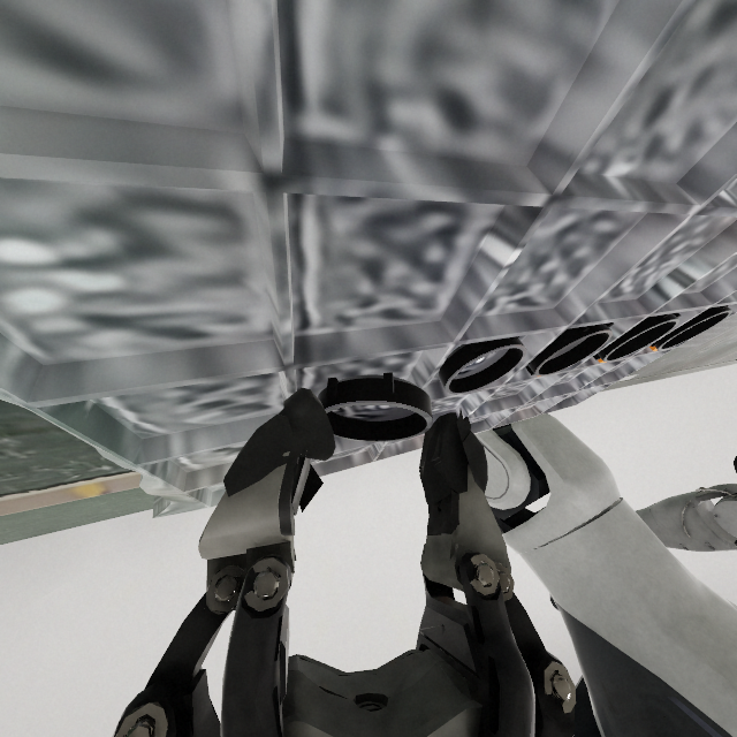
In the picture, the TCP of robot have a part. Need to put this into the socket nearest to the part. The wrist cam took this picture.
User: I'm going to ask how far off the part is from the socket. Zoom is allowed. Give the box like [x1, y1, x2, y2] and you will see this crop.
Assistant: [130, 160, 520, 550]
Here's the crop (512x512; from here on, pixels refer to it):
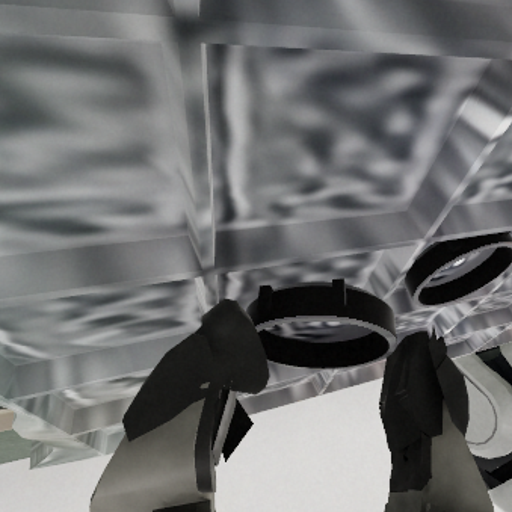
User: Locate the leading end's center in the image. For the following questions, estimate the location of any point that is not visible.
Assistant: (319, 312)
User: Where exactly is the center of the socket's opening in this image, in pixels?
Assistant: (310, 303)
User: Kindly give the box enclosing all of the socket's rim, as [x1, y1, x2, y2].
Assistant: [214, 244, 419, 353]
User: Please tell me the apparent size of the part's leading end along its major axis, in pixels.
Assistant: 137
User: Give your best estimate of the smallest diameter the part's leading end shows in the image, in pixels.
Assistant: 58
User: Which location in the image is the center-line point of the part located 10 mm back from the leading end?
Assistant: (319, 342)
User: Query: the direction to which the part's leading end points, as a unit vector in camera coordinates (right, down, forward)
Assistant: [0.02, -0.86, 0.51]
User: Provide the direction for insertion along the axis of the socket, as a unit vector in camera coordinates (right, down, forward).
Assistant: [-0.30, -0.81, 0.50]
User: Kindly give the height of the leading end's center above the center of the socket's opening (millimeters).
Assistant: 9.2
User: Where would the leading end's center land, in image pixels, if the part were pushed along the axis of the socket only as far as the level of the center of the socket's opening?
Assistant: (310, 288)
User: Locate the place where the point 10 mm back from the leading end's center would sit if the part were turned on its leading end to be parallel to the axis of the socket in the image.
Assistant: (329, 340)
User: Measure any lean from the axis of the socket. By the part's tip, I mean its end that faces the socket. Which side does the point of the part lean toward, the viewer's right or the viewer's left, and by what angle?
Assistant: The viewer's right, 19°
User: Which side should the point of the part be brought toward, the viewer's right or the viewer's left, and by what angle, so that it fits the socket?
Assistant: The viewer's left, 19°
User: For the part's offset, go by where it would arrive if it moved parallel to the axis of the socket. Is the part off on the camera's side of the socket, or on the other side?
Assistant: the camera's side
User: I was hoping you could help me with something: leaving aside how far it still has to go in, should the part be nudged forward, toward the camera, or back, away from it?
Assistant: back
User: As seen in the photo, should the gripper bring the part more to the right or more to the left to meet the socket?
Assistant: It should bring it more to the left.
